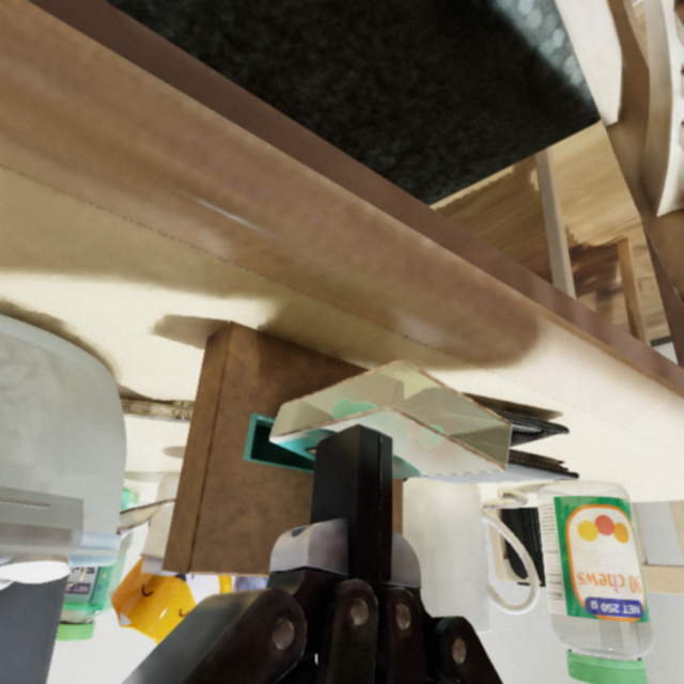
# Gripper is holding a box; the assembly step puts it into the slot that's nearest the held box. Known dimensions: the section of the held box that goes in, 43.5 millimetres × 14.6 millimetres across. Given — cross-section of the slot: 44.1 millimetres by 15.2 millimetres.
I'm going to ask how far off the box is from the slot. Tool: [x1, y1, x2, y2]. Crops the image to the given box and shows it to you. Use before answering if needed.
[140, 320, 470, 650]
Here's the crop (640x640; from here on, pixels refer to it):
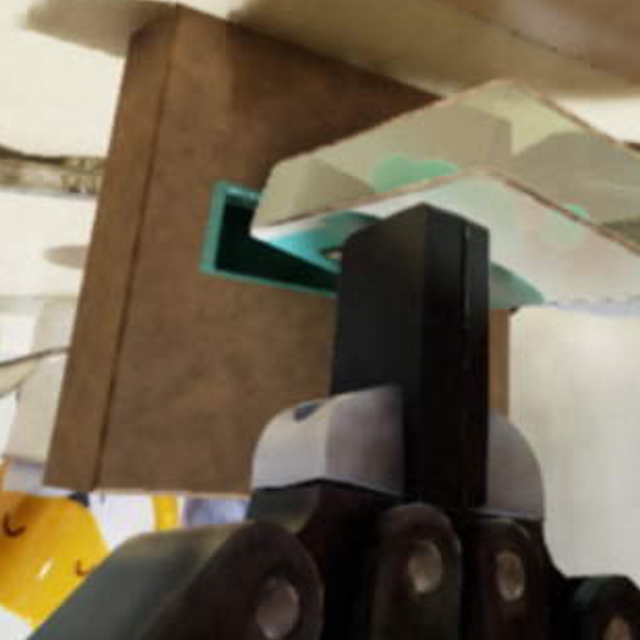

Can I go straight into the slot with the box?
Not yet. Tilt the box's tail end 6° away from the viewer, pivoting on its leading end. Twist it 12° anticlockwise, as seen from its tail end. Move the box 4.6 mm toward the viewer. Then slide it straight in.

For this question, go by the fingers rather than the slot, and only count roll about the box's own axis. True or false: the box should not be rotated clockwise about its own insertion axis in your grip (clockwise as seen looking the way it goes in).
True

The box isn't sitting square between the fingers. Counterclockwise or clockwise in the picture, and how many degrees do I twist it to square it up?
Counterclockwise, 7°

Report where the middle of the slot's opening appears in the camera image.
[319, 249]

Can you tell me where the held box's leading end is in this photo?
[353, 240]

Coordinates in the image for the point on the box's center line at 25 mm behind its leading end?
[427, 224]

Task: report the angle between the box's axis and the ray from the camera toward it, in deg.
31

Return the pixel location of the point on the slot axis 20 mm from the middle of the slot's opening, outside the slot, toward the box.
[381, 234]

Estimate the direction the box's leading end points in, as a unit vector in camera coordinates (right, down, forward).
[-0.54, 0.28, 0.79]

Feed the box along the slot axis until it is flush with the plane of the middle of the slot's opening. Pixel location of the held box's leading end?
[337, 244]

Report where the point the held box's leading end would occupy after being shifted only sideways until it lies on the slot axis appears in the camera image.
[335, 245]
